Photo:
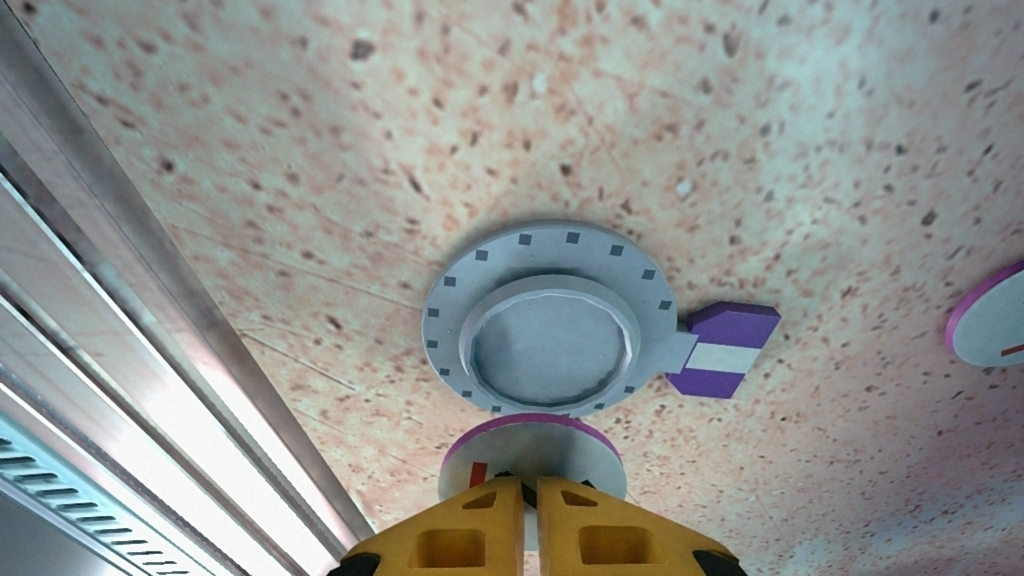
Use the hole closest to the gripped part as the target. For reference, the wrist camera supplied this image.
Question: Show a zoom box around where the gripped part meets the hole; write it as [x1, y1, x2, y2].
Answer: [320, 126, 770, 576]
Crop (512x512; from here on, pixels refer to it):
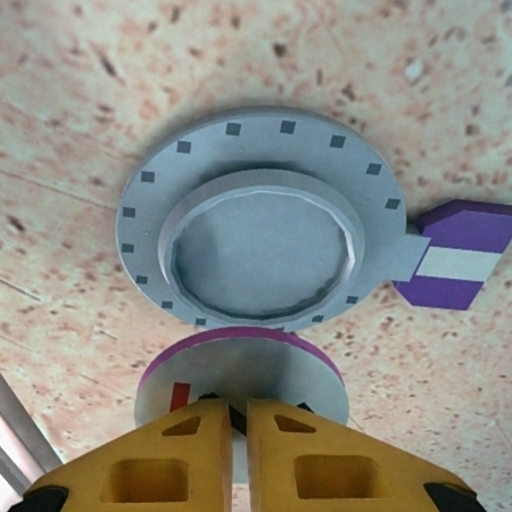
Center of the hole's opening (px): (261, 265)
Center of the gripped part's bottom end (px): (240, 403)
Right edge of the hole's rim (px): (352, 260)
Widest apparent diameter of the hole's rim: 179 px
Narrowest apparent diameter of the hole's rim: 128 px
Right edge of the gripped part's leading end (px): (345, 397)
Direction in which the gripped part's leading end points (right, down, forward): [0.00, -0.45, 0.89]
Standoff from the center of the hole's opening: 30.8 mm
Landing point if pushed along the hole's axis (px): (236, 284)
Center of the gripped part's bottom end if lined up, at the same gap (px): (273, 383)
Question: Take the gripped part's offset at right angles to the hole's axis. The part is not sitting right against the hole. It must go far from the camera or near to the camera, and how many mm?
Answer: Near to the camera, by 6.1 mm.
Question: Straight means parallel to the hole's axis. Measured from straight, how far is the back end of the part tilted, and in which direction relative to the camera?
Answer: 7.9°, toward the camera
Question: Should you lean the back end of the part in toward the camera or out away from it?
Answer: away
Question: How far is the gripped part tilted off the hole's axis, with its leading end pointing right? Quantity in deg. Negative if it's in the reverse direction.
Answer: -0.9
